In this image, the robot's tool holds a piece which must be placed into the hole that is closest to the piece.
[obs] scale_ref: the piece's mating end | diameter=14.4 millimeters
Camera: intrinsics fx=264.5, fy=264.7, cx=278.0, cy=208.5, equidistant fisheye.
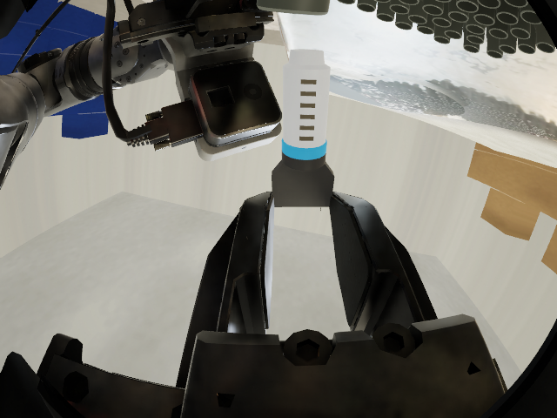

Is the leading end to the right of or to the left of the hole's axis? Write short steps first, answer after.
Leading end at (306, 50), hole at (292, 9)
Gap along the axis ≈ 11.9 mm
Pushed straight in, it lands at (311, 13)
Its miss has a component of 19.2 px to the right
Scale that way ≈ 3.5 px/mm
Offset = 19.2 / 3.5 = 5.5 mm
So: Right
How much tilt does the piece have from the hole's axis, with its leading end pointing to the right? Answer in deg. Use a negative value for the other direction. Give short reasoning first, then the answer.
Leading end at (306, 50)
50 mm back along its center line: (302, 187)
If it were straight, that would be at (291, 172)
The difference has a component of 11.2 px to the right
At about 2.54 px/mm, that's 11.2 / 2.54 = 4.4 mm
Its tail end leans asin(4.4 / 50) = 5° that way, so its leading end points to the left
So: -5
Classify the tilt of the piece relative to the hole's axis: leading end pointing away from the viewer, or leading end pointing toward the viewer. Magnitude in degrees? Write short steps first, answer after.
Leading end at (306, 50)
50 mm back along its center line: (302, 187)
If it were straight, that would be at (291, 172)
The difference has a component of 15.4 px toward the viewer
At about 1.73 px/mm, that's 15.4 / 1.73 = 8.9 mm
Its tail end leans asin(8.9 / 50) = 10° that way, so its leading end points away from the viewer
So: Away, 10°
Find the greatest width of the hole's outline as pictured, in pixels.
63 px
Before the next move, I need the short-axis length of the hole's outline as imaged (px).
6 px
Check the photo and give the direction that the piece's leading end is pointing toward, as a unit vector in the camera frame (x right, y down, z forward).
[-0.01, -0.78, -0.63]
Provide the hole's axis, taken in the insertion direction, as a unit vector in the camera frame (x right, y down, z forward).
[0.06, -0.65, -0.76]
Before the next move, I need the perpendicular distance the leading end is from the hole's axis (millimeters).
6.6 mm
